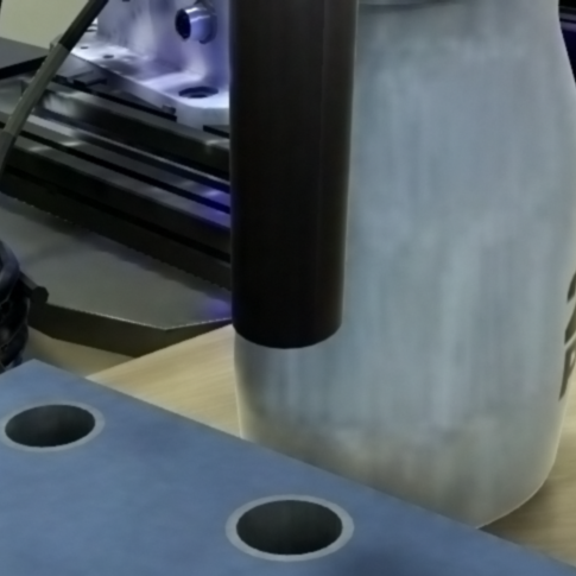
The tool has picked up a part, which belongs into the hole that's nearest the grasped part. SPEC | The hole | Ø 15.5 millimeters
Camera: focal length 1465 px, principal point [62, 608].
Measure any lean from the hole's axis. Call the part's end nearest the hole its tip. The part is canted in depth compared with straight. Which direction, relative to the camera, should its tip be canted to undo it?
Toward the camera

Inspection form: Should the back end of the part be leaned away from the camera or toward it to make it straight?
The back end should be leaned 7° away from the camera.
